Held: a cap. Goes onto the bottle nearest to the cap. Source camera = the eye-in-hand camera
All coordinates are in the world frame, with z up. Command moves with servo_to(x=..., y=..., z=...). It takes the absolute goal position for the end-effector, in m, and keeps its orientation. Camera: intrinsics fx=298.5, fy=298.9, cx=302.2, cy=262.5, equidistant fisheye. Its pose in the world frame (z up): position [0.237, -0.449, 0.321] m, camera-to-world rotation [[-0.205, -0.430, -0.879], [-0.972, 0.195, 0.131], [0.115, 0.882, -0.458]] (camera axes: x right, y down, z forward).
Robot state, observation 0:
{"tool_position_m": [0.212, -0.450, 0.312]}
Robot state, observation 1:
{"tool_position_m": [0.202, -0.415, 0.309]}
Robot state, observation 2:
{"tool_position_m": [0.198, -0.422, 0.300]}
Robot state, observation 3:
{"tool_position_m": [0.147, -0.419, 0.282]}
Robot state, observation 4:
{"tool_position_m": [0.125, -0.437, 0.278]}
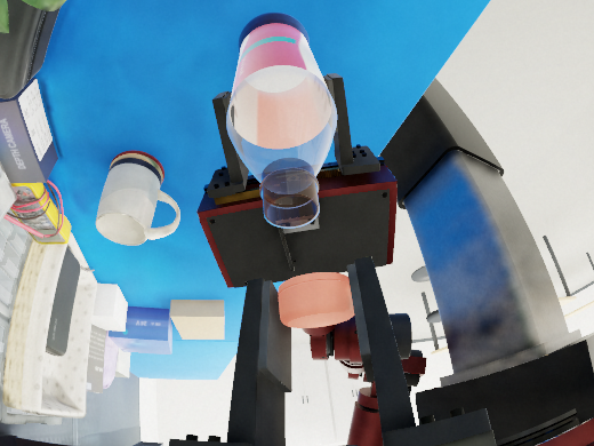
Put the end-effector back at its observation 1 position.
servo_to(x=0.202, y=-0.415, z=0.309)

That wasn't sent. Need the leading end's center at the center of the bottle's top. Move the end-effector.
servo_to(x=0.130, y=-0.432, z=0.244)

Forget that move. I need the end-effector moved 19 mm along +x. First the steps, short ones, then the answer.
Now at [0.125, -0.437, 0.278]
Move by [0.019, 0.000, 0.000]
x: 0.125 + 0.019 = 0.144
y: -0.437 + 0.000 = -0.437
z: 0.278 + 0.000 = 0.278
Answer: servo_to(x=0.144, y=-0.437, z=0.278)
